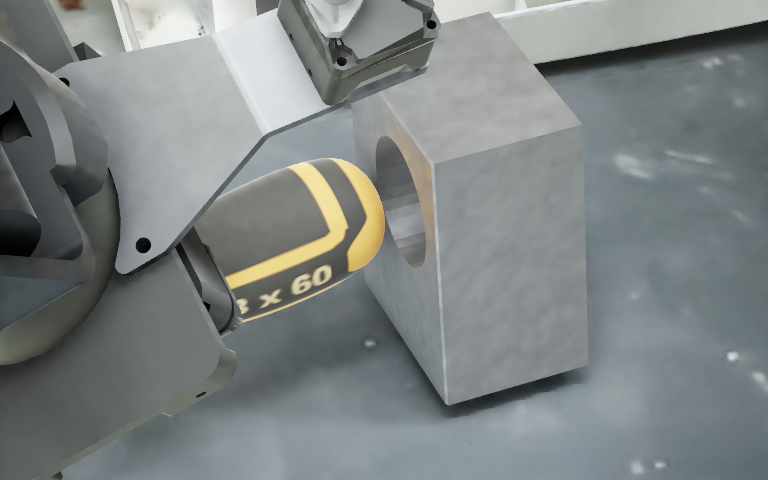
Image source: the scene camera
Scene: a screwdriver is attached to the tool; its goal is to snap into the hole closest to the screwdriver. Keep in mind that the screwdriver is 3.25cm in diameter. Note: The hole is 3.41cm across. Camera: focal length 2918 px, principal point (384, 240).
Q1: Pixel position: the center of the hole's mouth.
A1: (400, 202)
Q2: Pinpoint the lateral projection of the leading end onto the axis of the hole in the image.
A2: (393, 204)
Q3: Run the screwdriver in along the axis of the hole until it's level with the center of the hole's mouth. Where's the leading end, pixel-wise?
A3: (382, 196)
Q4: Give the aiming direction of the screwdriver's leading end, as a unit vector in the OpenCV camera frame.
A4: [0.88, -0.37, 0.30]
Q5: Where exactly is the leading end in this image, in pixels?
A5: (375, 197)
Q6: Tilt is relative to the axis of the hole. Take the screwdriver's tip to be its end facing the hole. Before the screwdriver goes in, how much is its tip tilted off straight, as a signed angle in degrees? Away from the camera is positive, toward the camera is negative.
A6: +3°
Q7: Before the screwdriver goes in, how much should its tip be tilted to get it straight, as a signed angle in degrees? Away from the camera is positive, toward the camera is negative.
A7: -3°
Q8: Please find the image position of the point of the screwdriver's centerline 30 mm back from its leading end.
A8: (269, 242)
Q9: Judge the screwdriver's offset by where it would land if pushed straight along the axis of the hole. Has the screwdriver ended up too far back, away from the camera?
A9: Yes
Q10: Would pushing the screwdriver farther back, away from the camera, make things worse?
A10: Yes
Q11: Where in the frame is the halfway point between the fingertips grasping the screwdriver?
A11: (145, 304)
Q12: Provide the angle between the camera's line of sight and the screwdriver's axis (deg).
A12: 72°
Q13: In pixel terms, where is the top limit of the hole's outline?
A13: (382, 135)
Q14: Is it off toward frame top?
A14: Yes
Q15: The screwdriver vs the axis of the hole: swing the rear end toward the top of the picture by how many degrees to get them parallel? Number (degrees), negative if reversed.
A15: 8
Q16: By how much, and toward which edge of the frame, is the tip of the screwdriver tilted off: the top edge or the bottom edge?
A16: 8° toward the top edge
